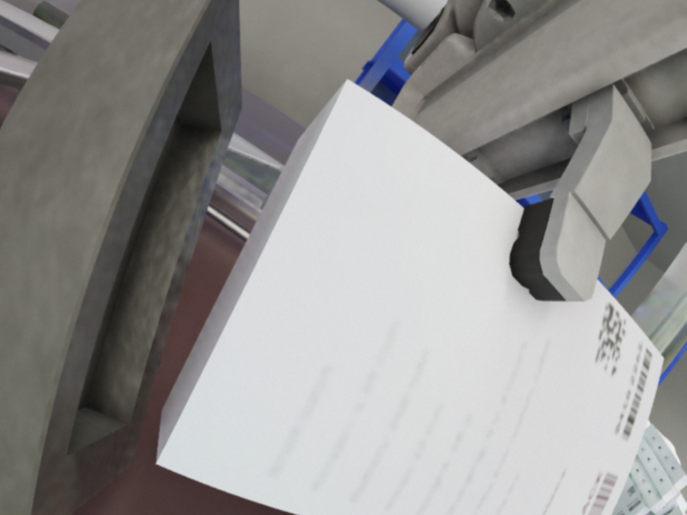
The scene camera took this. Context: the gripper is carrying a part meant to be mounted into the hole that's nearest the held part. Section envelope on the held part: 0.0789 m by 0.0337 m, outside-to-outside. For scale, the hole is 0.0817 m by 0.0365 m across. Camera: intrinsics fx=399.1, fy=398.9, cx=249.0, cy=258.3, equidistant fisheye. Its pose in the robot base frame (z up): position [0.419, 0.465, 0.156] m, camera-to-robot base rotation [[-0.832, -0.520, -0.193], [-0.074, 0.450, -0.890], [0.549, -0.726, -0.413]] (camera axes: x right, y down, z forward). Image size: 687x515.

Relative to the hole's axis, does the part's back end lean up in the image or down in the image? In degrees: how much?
13° down

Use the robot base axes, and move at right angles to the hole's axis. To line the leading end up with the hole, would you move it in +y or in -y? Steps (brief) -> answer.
Move down in the image ≈ 1.7 mm, along [-0.28, 0.47, -0.83]
Move away from the camera ≈ -1.8 mm, along [-0.26, -0.87, -0.41]
y: 1.7 × 0.47 + -1.8 × -0.87 = 2.4 mm
So: +y

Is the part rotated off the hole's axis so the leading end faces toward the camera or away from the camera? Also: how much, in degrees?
11° toward

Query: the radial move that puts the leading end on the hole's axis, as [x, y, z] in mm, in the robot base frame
[0.0, 2.4, -0.7]

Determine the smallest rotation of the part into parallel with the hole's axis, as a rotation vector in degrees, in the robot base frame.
[0, 16, -4]

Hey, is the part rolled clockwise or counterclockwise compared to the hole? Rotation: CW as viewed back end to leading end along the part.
Counterclockwise
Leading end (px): [244, 262]
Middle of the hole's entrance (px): [159, 248]
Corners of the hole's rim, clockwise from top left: [210, 40], [221, 131], [129, 423], [66, 456]
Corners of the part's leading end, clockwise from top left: [347, 78], [155, 463], [162, 409], [298, 139]
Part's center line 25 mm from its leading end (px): [345, 315]

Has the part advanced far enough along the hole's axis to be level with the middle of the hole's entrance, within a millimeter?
No
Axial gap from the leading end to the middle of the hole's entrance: 17.6 mm
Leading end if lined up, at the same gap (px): [241, 270]
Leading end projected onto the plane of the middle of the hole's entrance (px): [163, 241]
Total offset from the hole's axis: 2.5 mm
